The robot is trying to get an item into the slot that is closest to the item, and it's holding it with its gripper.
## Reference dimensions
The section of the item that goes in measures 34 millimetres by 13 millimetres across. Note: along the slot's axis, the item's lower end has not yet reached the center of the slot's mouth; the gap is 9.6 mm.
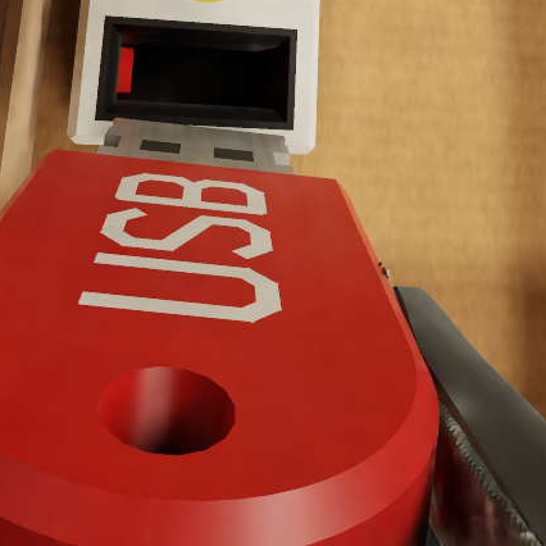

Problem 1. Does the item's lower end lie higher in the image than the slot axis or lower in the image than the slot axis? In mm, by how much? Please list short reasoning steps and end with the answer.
Leading end at [196, 156], slot at [199, 73]
Gap along the axis ≈ 9.6 mm
Pushed straight in, it lands at [191, 152]
Its miss has a component of 79.2 px toward the bottom of the picture
Scale that way ≈ 4.81 px/mm
Offset = 79.2 / 4.81 = 16.5 mm
So: 16.5 mm lower
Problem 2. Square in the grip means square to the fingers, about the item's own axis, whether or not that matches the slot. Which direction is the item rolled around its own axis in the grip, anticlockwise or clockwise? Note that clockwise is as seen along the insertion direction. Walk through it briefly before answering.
Across its leading end, its midline runs from [113, 147] to [279, 165]
Square in the fingers, that would run from [112, 150] to [279, 162]
So it's rolled about 2° clockwise
So: Clockwise
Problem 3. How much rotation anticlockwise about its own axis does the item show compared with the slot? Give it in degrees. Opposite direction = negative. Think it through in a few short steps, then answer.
Across its leading end, its midline runs from [113, 147] to [279, 165]
Matched to the slot, that would run from [112, 150] to [279, 162]
So it's rolled about 2° clockwise
So: -2
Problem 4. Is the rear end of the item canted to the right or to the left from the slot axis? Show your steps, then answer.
Leading end at [196, 156]
50 mm back along its center line: [183, 269]
If it were straight, that would be at [238, 187]
The difference has a component of 52.8 px to the left
At about 7.28 px/mm, that's 52.8 / 7.28 = 7.3 mm
Its rear end leans asin(7.3 / 50) = 8° that way, so its leading end points to the right
So: Left
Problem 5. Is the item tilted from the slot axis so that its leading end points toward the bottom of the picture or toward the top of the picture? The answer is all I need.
Up
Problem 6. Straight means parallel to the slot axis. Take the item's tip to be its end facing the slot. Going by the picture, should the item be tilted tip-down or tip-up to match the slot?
tip-down
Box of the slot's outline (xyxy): [104, 25, 288, 120]
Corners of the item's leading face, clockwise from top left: [116, 116], [282, 134], [275, 196], [109, 178]
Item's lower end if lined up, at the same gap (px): [205, 72]
